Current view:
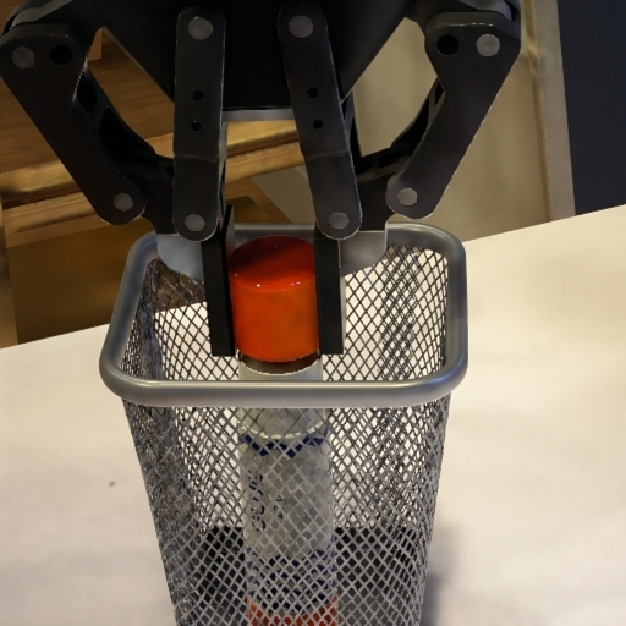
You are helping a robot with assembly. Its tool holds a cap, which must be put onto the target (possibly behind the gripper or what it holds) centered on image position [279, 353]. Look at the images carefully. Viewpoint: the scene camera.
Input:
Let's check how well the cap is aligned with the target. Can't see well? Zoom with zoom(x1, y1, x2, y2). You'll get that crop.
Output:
zoom(180, 210, 350, 380)
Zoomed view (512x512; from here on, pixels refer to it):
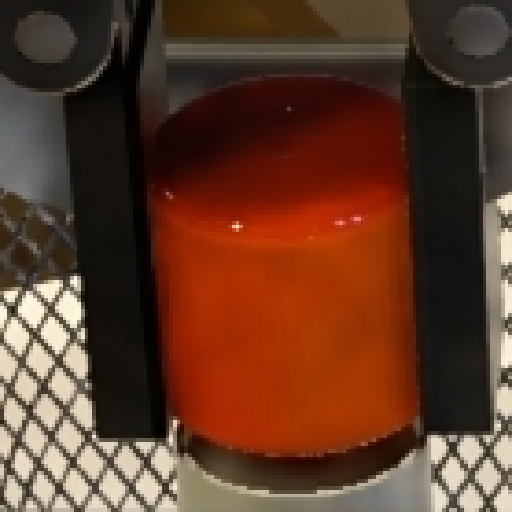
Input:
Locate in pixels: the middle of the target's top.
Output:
(301, 430)
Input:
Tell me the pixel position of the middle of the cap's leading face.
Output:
(303, 370)
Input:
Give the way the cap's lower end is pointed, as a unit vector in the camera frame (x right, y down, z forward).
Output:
[0.06, 0.82, 0.58]
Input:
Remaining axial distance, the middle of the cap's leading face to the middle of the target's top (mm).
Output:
4.0 mm
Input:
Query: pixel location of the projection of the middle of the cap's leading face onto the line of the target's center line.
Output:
(299, 392)
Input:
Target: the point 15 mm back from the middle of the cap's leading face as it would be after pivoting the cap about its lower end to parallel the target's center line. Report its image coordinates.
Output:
(296, 226)
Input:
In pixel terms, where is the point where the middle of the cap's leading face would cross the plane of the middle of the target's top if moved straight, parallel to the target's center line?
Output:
(305, 408)
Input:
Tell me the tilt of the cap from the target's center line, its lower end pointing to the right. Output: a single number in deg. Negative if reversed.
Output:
1.2
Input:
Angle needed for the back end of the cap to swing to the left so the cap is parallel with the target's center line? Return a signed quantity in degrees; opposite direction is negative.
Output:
-1.2
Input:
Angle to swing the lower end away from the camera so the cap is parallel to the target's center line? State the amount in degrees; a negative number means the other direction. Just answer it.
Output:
-6.2
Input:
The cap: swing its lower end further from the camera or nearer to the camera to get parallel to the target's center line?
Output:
Nearer
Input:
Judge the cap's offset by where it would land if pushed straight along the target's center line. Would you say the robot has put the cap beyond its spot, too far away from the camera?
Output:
Yes
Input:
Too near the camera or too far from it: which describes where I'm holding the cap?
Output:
Too far from it.
